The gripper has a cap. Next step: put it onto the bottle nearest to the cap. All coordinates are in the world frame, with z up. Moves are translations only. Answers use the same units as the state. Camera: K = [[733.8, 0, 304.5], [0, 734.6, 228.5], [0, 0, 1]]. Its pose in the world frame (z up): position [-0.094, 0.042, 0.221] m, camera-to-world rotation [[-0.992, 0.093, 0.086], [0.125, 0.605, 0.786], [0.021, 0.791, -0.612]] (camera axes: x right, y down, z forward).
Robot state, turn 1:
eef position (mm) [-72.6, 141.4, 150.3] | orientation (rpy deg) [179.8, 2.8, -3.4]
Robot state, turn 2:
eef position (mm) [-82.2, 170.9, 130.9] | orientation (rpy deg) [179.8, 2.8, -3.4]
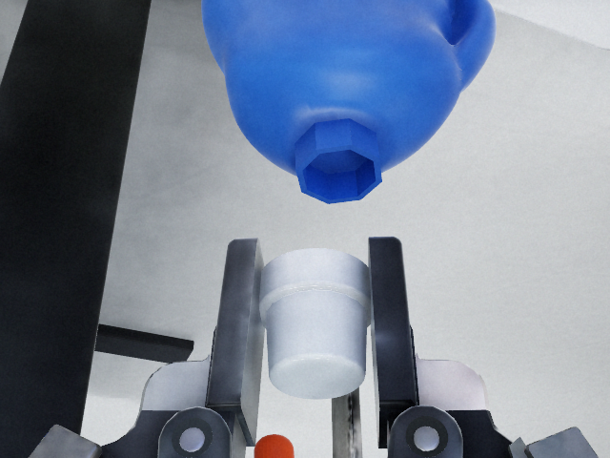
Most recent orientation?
[179.8, 2.8, -3.4]
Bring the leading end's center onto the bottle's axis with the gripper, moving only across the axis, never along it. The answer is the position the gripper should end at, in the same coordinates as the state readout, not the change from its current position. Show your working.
Now at [-82.2, 170.9, 130.9]
Move by [-7.1, -10.6, 0.0]
x: -82.2 - 7.1 = -89.3
y: 170.9 - 10.6 = 160.3
z: 130.9 + 0.0 = 130.9
So: [-89.3, 160.3, 130.9]
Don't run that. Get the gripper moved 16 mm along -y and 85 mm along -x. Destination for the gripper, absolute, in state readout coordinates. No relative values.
[-167.2, 154.9, 130.9]
